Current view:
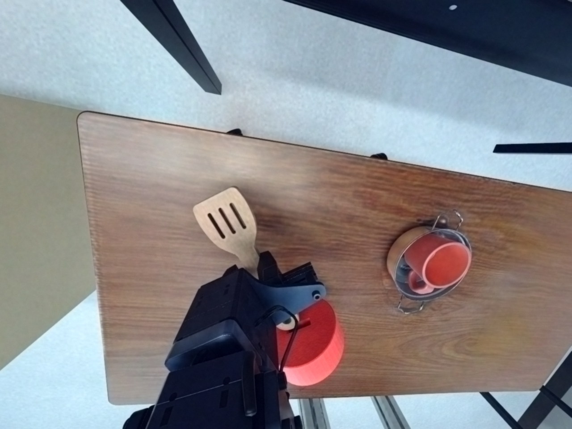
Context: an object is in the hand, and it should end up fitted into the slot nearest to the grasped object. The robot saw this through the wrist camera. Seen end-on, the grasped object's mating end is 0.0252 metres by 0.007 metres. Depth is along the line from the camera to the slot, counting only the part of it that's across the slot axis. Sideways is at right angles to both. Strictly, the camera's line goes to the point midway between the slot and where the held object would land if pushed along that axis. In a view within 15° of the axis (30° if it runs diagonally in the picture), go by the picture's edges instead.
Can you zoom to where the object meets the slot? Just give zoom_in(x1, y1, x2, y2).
zoom_in(250, 270, 350, 370)
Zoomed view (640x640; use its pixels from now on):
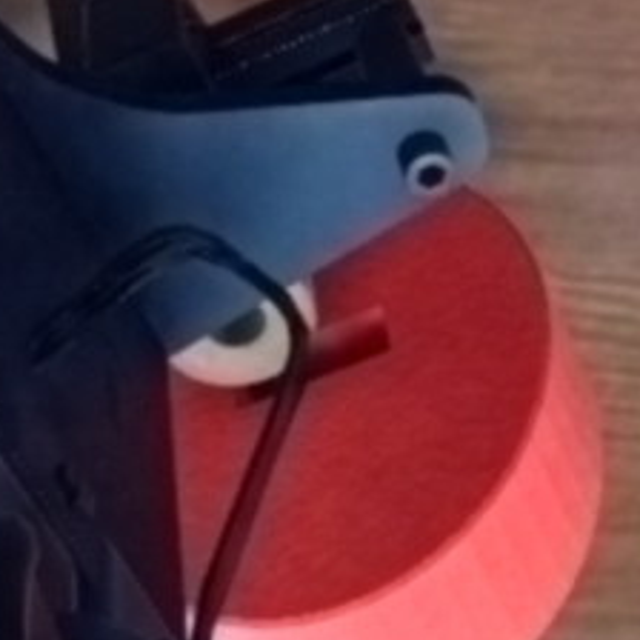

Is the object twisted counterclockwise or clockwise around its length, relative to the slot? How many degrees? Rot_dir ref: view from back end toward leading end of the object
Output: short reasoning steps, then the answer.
Across its leading end, its midline runs from (233,374) to (301,347)
Matched to the slot, that would run from (233,375) to (301,347)
So it's rolled about 0°
Answer: 0°

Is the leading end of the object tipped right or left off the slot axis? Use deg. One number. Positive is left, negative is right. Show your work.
Leading end at (267,361)
10 mm back along its center line: (242,318)
If it were straight, that would be at (243,318)
The difference has a component of 1.0 px left
At about 6.5 px/mm, that's 1.0 / 6.5 = 0.2 mm
Its back end leans asin(0.2 / 10) = 1° that way, so its leading end points right
Answer: -1

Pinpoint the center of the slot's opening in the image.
(309,357)

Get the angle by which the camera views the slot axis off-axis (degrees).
44°

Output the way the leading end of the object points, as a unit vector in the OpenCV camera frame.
[0.41, 0.85, 0.32]

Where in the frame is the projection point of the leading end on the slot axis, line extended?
(298,337)

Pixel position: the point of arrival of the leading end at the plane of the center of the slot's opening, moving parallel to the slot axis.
(278,380)

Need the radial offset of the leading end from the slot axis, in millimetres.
6.2 mm
